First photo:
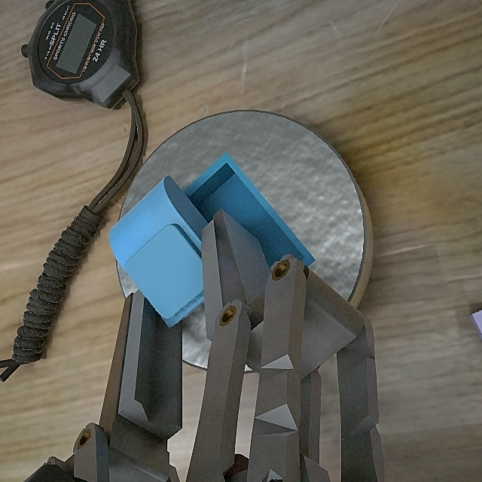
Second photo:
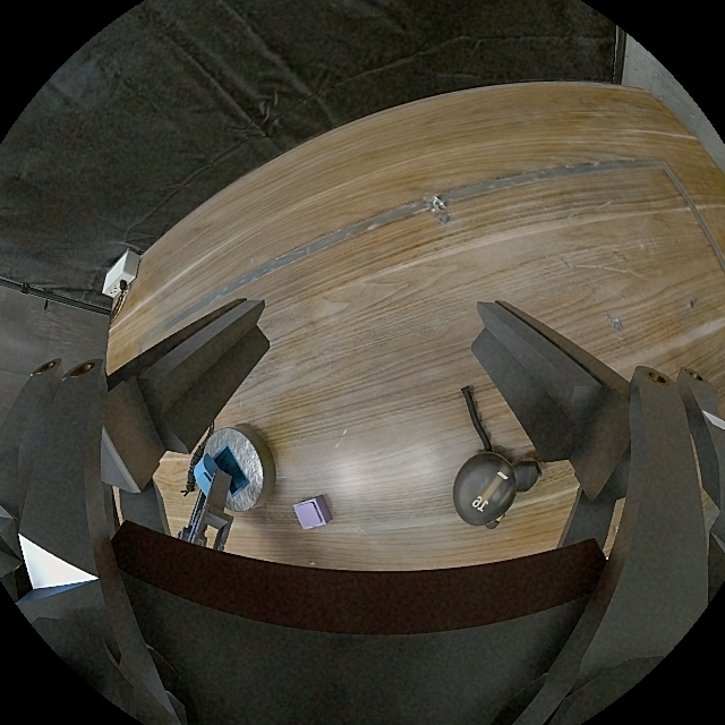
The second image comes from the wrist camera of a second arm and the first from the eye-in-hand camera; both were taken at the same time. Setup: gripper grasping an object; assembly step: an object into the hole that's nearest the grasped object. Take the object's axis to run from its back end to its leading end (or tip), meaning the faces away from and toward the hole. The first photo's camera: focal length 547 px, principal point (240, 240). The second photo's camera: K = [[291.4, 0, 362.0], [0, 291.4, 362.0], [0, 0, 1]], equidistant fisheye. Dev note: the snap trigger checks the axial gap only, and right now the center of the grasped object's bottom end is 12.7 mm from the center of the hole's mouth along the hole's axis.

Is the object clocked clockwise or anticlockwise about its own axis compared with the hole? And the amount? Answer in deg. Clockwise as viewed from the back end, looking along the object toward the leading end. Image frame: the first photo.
clockwise, 2 degrees
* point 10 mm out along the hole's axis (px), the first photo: (221, 234)
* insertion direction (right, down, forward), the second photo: [0.33, 0.16, 0.93]
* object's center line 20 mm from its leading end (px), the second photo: (203, 479)
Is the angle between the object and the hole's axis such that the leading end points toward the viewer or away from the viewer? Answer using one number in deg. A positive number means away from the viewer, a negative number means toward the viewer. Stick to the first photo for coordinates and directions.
8
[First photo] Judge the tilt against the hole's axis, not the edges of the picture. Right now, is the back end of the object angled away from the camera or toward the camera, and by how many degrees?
Toward the camera, 8 degrees
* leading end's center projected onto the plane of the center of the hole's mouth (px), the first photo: (192, 249)
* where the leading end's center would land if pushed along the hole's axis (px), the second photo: (220, 471)
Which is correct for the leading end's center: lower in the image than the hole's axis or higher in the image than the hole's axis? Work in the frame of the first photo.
lower
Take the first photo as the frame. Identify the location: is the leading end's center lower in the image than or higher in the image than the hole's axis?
lower
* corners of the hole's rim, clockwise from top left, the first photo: (163, 219), (226, 162), (304, 257), (234, 316)
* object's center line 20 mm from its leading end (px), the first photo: (158, 253)
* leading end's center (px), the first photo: (179, 246)
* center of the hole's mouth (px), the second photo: (229, 470)
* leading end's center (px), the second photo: (213, 473)
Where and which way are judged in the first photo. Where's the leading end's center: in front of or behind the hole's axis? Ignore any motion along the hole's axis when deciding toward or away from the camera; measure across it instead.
behind
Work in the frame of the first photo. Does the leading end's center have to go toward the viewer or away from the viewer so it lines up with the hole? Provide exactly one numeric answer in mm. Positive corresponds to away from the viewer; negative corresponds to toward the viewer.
-14.6
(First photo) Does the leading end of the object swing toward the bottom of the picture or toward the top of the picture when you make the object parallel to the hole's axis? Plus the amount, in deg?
down, 14 degrees
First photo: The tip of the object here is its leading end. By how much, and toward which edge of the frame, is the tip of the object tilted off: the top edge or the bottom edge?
14° toward the top edge
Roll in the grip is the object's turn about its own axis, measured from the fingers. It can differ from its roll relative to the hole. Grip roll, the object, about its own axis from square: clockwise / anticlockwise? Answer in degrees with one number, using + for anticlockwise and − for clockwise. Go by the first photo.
-2
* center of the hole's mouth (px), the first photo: (230, 237)
